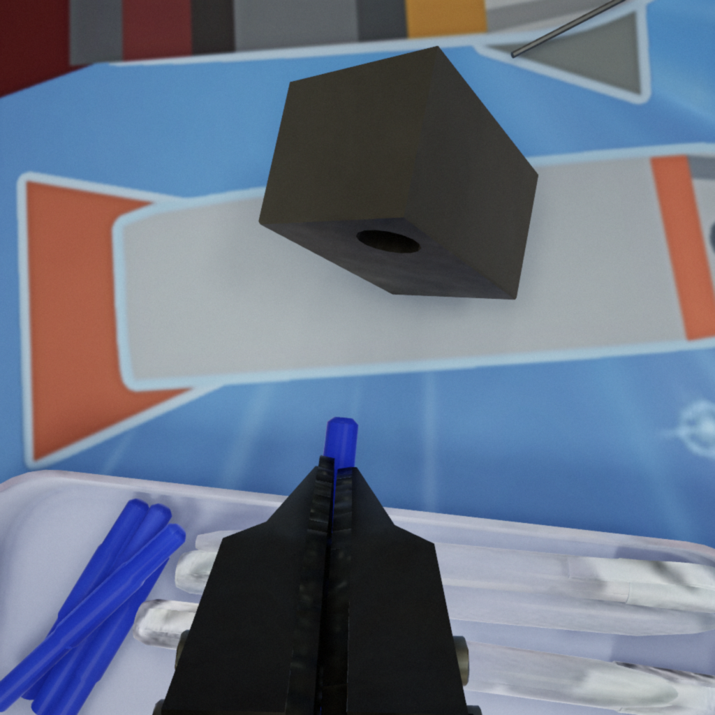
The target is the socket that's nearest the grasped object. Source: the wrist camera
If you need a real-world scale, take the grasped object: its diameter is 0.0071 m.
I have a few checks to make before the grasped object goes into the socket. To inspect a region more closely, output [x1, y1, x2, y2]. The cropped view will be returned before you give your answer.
[150, 180, 550, 580]
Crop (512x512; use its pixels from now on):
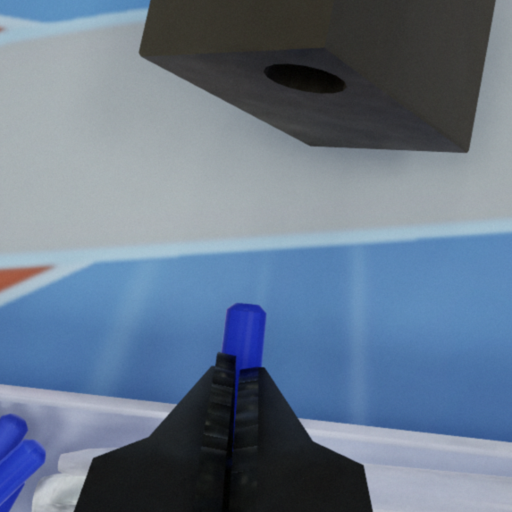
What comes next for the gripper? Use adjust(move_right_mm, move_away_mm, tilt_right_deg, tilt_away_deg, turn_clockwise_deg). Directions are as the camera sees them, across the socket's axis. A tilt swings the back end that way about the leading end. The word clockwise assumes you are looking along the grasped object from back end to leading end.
adjust(1.7, -1.7, -5, 0, 0)
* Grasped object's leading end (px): x=247, y=303
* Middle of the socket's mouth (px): x=304, y=79
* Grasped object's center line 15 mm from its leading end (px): x=236, y=406
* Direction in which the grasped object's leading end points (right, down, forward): [0.10, -0.99, 0.09]
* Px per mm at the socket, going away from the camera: 2.0
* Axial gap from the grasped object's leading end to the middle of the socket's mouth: 34 mm
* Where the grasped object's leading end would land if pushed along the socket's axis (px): x=292, y=80
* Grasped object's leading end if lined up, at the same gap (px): x=259, y=306
